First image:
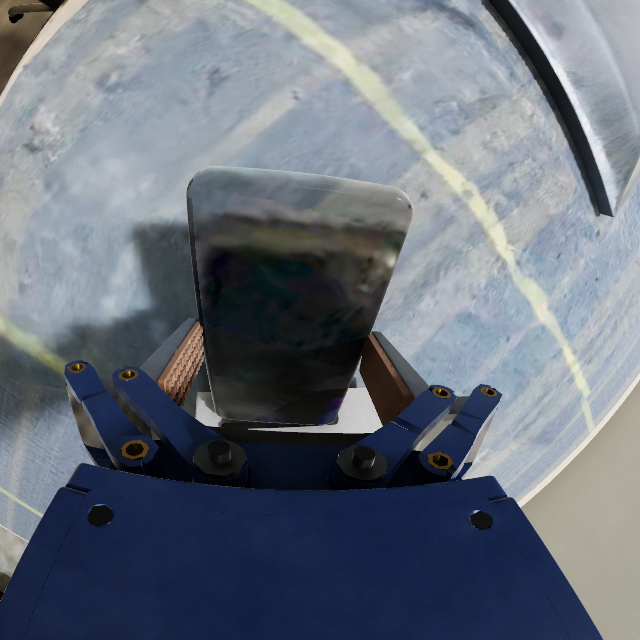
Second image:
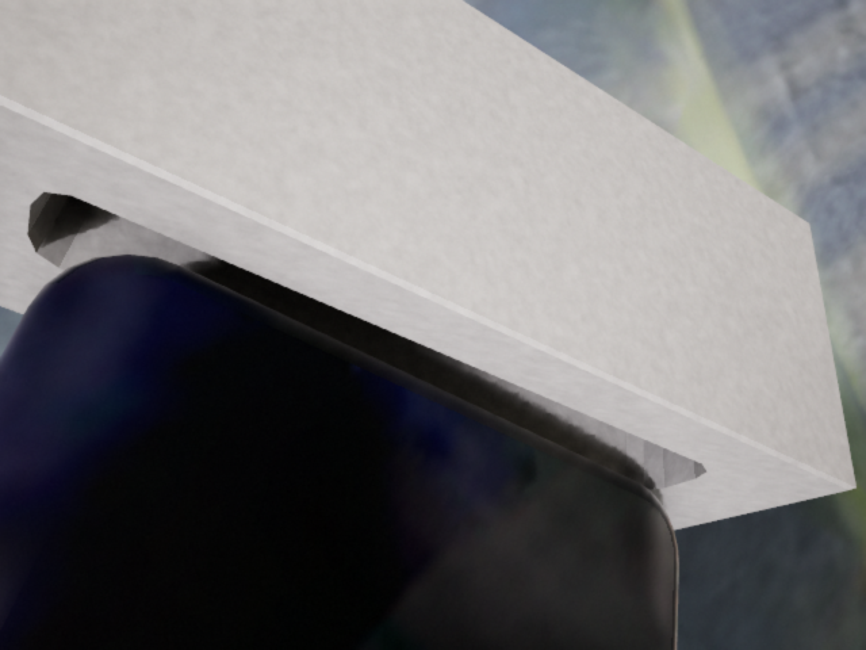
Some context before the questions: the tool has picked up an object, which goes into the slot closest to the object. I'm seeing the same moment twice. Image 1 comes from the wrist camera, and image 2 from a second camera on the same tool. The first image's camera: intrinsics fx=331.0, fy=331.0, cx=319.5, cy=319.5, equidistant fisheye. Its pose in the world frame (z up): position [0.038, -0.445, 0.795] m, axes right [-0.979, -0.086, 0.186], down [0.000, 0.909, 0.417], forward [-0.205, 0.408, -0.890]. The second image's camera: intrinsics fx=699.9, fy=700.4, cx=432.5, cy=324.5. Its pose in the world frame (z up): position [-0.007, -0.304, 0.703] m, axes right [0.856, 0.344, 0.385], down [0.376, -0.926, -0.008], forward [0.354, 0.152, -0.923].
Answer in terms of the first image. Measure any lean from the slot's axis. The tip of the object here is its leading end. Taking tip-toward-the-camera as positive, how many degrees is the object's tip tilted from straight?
4.2 degrees
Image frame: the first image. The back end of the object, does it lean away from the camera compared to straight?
Yes
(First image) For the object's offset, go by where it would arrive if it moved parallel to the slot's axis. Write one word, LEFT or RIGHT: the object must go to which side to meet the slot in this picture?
RIGHT
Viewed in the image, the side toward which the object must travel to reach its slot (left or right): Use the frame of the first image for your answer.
Right
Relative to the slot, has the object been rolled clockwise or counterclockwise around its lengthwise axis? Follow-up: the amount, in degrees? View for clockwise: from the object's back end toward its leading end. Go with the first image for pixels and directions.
clockwise, 5.8°
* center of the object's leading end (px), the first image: (275,418)
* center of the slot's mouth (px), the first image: (278,418)
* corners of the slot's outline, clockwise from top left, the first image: (217,410), (336,406), (339,424), (217,428)
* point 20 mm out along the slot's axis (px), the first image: (280,405)
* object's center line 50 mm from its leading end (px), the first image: (279,374)
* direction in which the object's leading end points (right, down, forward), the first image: [-0.15, 0.70, 0.70]
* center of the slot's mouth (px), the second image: (413,376)
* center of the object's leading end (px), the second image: (429,393)
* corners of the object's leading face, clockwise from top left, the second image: (130,230), (666,487), (614,495), (109,266)
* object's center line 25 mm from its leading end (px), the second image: (377,632)
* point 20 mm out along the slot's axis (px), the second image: (380,556)
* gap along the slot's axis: 1.4 mm
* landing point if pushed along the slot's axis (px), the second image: (430,382)
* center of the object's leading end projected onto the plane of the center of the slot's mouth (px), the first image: (275,418)
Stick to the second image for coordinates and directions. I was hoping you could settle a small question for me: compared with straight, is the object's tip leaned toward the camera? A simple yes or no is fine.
Yes
